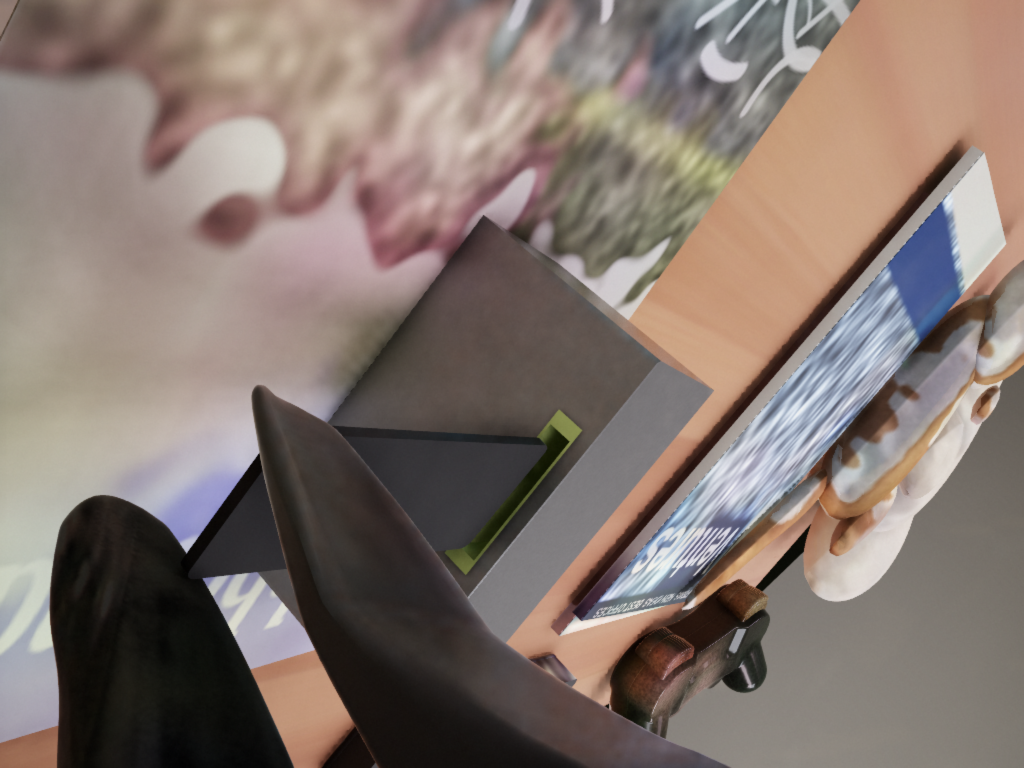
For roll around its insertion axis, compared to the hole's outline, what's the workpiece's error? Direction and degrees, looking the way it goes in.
Clockwise 3°
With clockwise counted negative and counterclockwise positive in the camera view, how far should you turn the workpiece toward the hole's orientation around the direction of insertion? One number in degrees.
+3°
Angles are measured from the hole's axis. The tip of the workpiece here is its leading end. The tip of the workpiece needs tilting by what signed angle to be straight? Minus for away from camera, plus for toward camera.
-6°
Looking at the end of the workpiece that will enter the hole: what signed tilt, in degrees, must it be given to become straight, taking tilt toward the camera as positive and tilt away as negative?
-6°
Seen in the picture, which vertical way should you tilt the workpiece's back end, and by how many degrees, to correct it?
Up, 4°
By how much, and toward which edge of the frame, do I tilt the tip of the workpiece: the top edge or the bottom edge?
4° toward the bottom edge
